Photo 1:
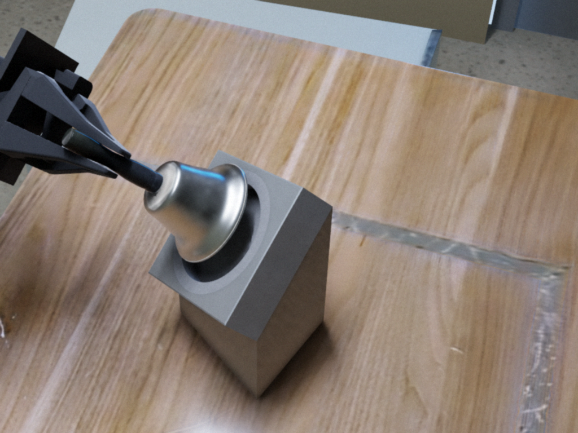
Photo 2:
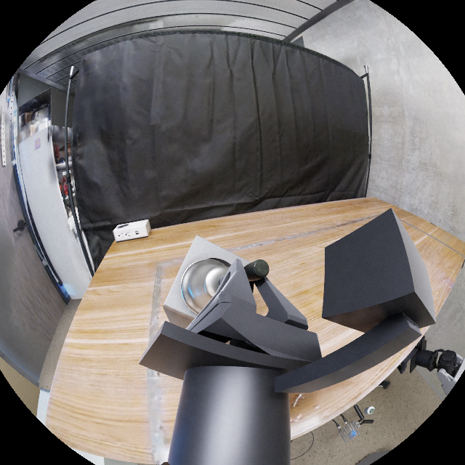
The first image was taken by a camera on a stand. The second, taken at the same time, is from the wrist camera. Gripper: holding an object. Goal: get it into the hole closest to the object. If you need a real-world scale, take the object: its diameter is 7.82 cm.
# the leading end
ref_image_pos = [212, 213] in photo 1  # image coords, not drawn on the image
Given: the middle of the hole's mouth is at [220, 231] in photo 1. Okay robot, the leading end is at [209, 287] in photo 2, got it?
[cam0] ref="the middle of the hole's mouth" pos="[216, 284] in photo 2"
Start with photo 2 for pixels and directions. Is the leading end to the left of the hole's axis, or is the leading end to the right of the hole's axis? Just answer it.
Left
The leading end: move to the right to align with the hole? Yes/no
Yes
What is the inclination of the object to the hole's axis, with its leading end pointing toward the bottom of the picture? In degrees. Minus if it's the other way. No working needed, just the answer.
-5
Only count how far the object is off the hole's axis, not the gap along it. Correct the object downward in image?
No
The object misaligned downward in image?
Yes
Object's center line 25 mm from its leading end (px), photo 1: [185, 199]
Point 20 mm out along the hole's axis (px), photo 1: [200, 219]
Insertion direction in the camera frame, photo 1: [0.66, 0.41, 0.63]
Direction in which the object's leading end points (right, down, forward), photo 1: [0.72, 0.40, 0.57]
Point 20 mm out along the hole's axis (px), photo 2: [221, 281]
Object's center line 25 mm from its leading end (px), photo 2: [215, 285]
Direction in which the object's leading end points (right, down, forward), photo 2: [-0.40, 0.38, 0.84]
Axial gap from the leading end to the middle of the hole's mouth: 6.7 mm
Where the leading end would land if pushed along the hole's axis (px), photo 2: [208, 288]
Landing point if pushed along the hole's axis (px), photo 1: [218, 217]
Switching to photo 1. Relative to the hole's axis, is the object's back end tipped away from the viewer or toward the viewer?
Away
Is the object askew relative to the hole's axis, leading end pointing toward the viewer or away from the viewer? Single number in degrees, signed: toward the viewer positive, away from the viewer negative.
+4
